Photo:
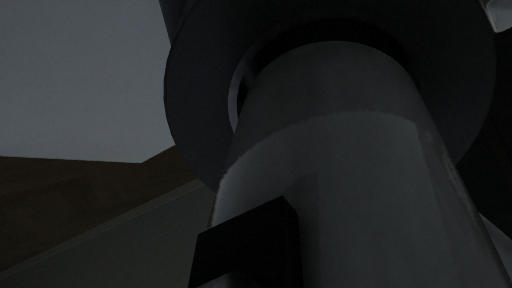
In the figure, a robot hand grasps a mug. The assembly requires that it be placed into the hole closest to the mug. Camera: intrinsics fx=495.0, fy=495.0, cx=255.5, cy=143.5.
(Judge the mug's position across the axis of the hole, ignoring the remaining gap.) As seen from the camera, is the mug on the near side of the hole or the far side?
far

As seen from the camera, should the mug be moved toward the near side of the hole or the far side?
near

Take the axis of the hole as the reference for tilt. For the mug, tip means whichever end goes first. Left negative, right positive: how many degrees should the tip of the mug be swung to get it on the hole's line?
-5°

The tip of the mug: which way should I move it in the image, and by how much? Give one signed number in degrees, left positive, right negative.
5°

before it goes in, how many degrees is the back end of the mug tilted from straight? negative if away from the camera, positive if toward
-2°

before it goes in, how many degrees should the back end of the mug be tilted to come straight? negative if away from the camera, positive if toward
+2°

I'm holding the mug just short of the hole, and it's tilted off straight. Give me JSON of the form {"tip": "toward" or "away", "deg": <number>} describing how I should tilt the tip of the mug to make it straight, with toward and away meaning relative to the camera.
{"tip": "away", "deg": 2}
